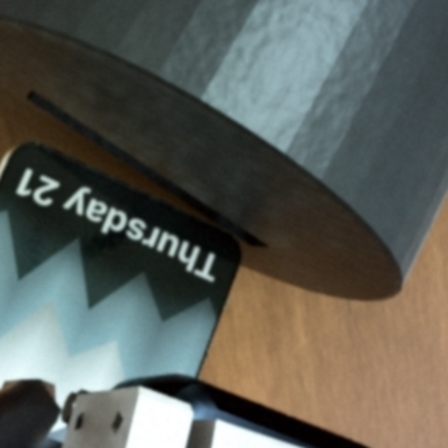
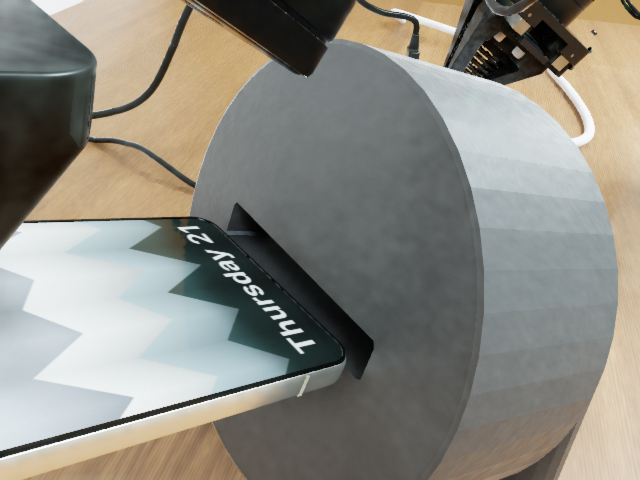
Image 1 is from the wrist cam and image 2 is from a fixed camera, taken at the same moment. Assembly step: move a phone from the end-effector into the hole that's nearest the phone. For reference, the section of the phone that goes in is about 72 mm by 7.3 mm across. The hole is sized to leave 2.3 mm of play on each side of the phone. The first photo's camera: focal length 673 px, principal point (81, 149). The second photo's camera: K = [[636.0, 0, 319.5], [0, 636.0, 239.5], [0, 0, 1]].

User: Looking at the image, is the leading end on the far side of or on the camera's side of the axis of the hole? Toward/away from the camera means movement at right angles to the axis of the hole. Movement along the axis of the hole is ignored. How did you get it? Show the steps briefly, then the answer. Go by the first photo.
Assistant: The first photo: leading end at (135, 187), hole at (147, 172)
The second photo: leading end at (272, 289), hole at (289, 279)
Let g be the gap along the axis, d the offset away from the first photo's camera, and s the offset to the right in the first photo
s ≈ -0.6 mm
In the first photo it looks 5.3 mm out along the axis: 0.97 g + 0.22 d = 5.3
In the second photo it looks 2.6 mm across the axis (down is positive): 0.94 d + 0.35 s = 2.6
Solving: g = 4.8 mm, d = 3.0 mm
=> far side

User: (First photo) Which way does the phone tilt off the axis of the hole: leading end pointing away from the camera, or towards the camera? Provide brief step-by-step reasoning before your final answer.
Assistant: If it were straight, the phone would be seen about 79° from end-on
It's seen about 81° from end-on
Its tail end leans 81 - 79 = 2° away from the camera, so its leading end points towards the camera
=> towards

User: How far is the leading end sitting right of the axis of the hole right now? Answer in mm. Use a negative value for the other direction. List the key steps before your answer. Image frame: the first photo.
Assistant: Leading end at (135, 187), hole at (147, 172)
Gap along the axis ≈ 4.7 mm
Pushed straight in, it lands at (144, 173)
Its miss has a component of 2.3 px left
Scale that way ≈ 3.69 px/mm
Offset = 2.3 / 3.69 = 0.6 mm
=> -0.6

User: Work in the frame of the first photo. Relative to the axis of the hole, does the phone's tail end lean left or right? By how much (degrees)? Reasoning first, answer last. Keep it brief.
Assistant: Leading end at (135, 187)
50 mm back along its center line: (62, 363)
If it were straight, that would be at (39, 351)
The difference has a component of 26.8 px right
At about 3.89 px/mm, that's 26.8 / 3.89 = 6.9 mm
Its tail end leans asin(6.9 / 50) = 8° that way, so its leading end points left
=> right, 8°
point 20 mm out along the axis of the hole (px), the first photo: (110, 235)
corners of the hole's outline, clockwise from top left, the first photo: (31, 89), (271, 247), (251, 246), (25, 98)
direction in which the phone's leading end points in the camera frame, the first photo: [0.39, -0.90, 0.19]
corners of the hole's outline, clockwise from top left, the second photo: (235, 200), (376, 343), (359, 382), (225, 232)
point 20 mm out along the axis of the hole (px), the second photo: (227, 280)
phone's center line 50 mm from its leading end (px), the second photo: (105, 311)
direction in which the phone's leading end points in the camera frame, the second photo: [0.70, -0.05, 0.71]
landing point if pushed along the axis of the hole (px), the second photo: (285, 288)

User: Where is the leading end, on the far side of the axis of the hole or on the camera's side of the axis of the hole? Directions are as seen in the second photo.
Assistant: far side

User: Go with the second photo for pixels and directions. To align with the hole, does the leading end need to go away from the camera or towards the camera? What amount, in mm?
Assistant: towards, 1.7 mm
